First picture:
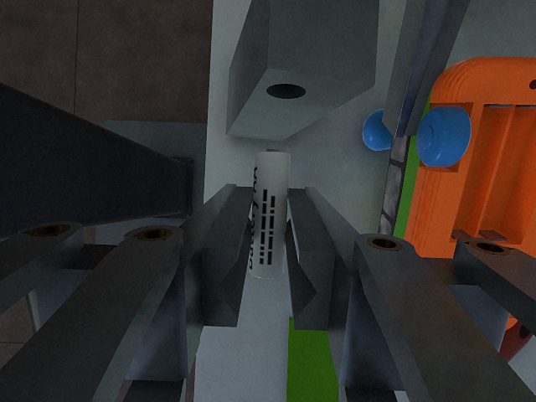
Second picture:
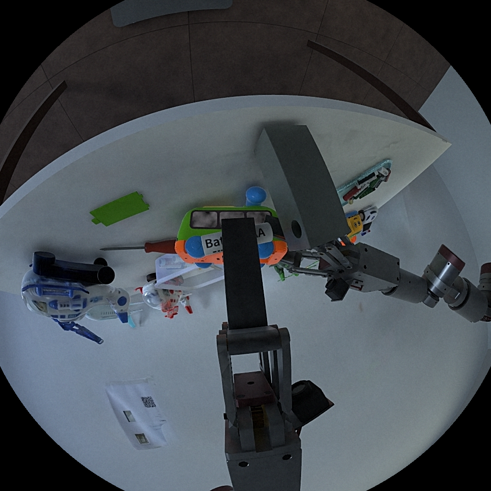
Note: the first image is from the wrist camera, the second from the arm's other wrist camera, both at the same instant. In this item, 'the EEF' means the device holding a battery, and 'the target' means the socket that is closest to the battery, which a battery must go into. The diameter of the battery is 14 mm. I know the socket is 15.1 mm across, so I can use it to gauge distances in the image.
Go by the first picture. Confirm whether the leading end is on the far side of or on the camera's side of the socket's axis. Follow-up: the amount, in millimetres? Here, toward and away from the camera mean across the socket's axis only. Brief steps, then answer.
The first picture: leading end at [272, 149], socket at [286, 91]
The second picture: leading end at [271, 231], socket at [296, 229]
Let g be the gap along the axis, d the offset away from the first picture's camera, and s the offset to the right in the first picture
s ≈ -3.8 mm
In the first picture it looks 21.3 mm out along the axis: 0.94 g + 0.35 d + 0.01 s = 21.3
In the second picture it looks -4.0 mm across the axis (down is positive): -0.95 d + 0.3 s = -4.0
Solving: g = 21.6 mm, d = 3.0 mm
Final answer: Far side, 3.0 mm
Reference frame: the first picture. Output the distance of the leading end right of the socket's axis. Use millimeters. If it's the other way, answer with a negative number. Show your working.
Leading end at [272, 149], socket at [286, 91]
Gap along the axis ≈ 21.7 mm
Pushed straight in, it lands at [275, 94]
Its miss has a component of 9.9 px left
Scale that way ≈ 2.59 px/mm
Offset = 9.9 / 2.59 = 3.8 mm
Final answer: -3.8
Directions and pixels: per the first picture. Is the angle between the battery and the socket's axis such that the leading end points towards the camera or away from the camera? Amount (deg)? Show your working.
Leading end at [272, 149]
50 mm back along its center line: [266, 273]
If it were straight, that would be at [266, 277]
The difference has a component of 3.1 px away from the camera
At about 0.64 px/mm, that's 3.1 / 0.64 = 4.8 mm
Its back end leans asin(4.8 / 50) = 6° that way, so its leading end points towards the camera
Final answer: Towards, 6°
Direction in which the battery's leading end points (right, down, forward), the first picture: [0.05, -0.99, -0.10]
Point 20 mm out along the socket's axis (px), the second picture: [273, 236]
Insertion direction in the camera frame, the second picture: [0.93, -0.30, 0.20]
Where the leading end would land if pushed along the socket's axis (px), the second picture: [296, 223]
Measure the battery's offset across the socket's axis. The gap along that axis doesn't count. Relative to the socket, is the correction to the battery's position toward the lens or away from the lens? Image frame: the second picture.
Away from the lens
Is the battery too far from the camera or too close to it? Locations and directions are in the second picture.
Too close to the camera, by 2.7 mm.
